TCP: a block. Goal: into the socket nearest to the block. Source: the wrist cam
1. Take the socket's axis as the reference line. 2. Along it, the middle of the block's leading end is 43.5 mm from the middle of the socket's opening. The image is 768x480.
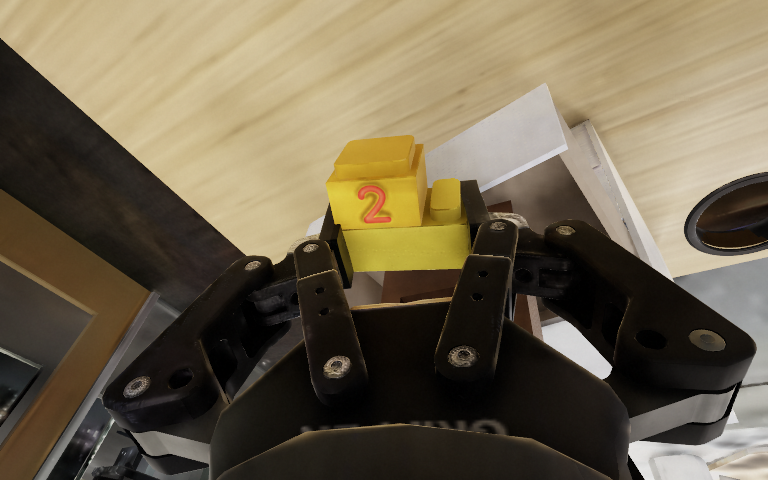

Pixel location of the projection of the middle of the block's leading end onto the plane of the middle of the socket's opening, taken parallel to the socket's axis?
[444, 308]

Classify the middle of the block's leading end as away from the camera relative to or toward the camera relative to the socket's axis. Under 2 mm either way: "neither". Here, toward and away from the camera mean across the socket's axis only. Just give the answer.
away

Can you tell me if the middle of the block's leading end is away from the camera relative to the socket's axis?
yes

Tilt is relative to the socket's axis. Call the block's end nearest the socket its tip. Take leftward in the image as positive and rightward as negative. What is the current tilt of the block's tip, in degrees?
18°

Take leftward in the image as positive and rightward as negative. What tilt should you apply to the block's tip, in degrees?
-18°

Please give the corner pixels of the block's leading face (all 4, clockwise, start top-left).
[361, 230], [468, 225], [470, 269], [345, 272]

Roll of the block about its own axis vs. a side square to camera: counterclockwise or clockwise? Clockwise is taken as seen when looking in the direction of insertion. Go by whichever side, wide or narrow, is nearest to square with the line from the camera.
clockwise

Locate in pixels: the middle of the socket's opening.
[446, 317]

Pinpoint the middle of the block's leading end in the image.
[410, 248]

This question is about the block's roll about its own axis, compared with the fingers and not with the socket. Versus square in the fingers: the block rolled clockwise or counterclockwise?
clockwise

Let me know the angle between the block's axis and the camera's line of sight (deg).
58

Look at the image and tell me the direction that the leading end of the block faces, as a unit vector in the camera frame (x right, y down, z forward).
[0.14, 0.85, 0.51]

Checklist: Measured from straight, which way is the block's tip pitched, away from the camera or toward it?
The tip is pitched 6° toward the camera.
